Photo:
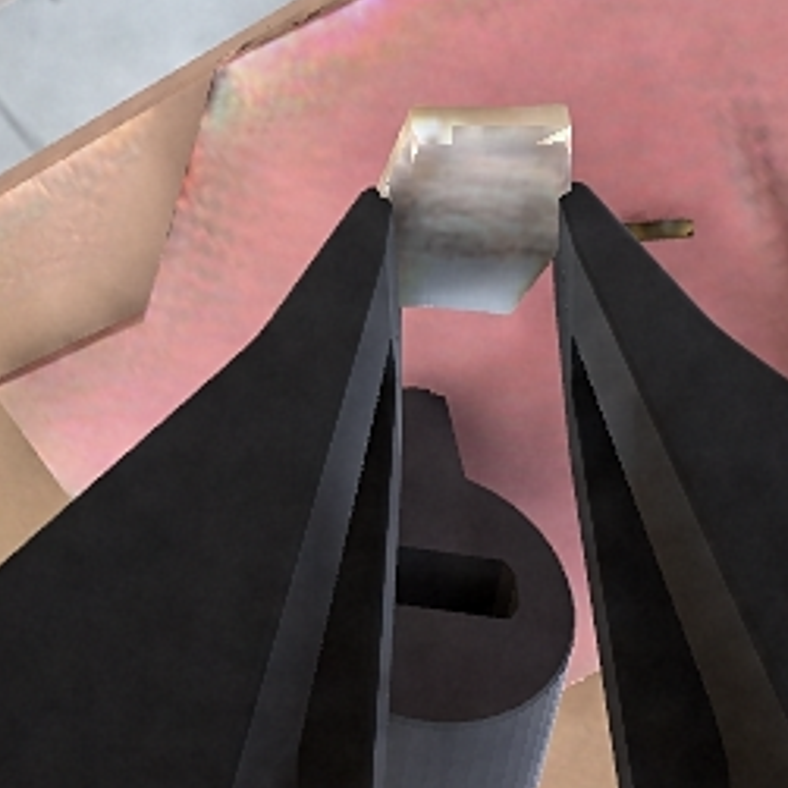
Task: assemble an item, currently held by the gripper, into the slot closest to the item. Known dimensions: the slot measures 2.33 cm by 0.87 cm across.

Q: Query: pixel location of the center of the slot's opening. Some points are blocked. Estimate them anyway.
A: (424, 577)

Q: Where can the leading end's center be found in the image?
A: (452, 296)

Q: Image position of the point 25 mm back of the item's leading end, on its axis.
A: (494, 124)

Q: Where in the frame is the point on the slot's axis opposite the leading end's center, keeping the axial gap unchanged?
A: (488, 260)

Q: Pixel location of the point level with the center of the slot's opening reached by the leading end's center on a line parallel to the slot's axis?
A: (386, 630)

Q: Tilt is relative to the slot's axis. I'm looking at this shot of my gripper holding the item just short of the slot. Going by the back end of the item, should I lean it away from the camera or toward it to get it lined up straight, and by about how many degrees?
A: Away from the camera, 18°

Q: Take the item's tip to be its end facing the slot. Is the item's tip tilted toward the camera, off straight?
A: No.

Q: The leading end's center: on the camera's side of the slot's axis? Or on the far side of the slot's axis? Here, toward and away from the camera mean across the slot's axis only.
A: camera's side

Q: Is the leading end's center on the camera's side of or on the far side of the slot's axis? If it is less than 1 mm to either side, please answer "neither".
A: camera's side

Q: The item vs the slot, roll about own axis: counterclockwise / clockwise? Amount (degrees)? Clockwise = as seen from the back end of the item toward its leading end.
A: counterclockwise, 4°
